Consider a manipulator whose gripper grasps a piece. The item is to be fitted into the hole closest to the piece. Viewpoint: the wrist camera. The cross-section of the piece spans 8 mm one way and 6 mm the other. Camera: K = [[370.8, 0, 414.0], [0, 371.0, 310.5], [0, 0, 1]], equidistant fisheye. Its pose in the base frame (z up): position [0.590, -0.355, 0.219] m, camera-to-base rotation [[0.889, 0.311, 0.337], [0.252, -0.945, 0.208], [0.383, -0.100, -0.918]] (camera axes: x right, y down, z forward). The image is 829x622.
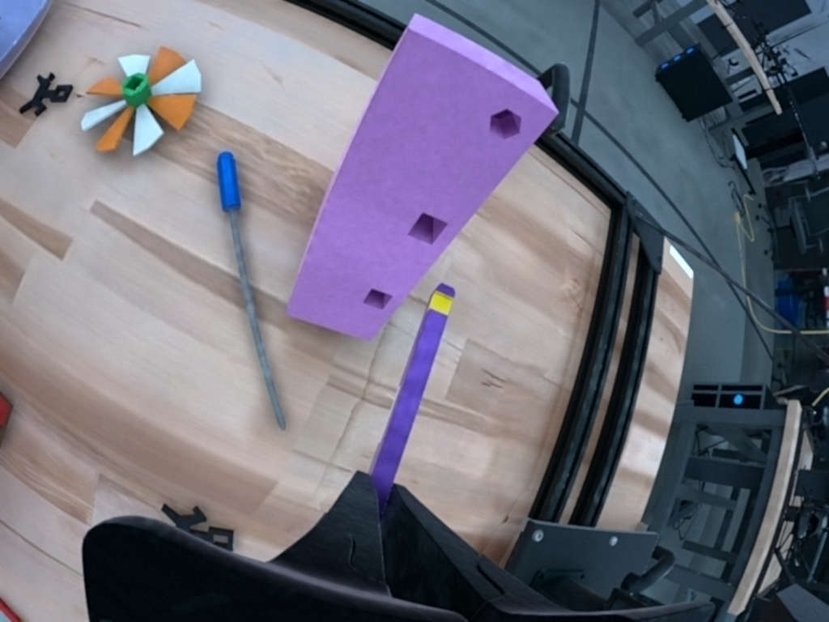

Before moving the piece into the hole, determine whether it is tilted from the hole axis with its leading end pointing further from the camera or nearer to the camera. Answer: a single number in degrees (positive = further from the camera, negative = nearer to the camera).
-9
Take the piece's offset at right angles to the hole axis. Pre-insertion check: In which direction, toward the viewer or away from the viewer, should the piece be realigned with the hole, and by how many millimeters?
Toward the viewer, 1.1 mm
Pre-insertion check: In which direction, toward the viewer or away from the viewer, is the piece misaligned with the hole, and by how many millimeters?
Away from the viewer, 1.1 mm
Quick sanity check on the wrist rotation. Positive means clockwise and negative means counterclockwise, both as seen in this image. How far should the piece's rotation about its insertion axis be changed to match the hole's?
9°
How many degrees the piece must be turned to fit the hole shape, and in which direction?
9° clockwise
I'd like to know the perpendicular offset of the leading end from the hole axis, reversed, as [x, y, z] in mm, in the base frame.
[-6.1, -0.9, -1.9]
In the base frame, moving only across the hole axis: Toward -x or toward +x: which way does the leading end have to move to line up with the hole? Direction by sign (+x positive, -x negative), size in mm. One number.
-6.1
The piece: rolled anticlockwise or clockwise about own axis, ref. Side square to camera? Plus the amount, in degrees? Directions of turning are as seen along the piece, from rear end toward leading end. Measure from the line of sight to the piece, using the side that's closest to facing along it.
10° clockwise
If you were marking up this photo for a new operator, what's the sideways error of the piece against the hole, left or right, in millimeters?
Right, 6.4 mm
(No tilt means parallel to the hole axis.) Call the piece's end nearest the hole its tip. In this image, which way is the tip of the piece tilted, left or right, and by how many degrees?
Right, 15 degrees
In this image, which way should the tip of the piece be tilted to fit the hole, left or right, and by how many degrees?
Left, 15 degrees
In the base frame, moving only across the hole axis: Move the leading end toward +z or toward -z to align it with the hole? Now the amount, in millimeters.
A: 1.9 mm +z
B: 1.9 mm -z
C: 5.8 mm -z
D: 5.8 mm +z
B
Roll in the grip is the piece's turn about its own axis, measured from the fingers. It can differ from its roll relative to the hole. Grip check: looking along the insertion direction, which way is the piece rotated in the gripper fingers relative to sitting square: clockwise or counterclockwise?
Counterclockwise
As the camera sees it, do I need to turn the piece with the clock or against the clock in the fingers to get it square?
with
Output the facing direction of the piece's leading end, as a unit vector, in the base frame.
[0.15, 0.97, -0.19]
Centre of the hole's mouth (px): (427, 229)
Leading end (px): (444, 289)
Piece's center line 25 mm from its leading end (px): (420, 361)
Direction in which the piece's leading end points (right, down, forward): [0.31, -0.85, 0.43]
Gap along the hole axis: 26.7 mm
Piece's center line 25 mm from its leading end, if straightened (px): (443, 359)
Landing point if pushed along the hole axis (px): (445, 231)
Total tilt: 17°
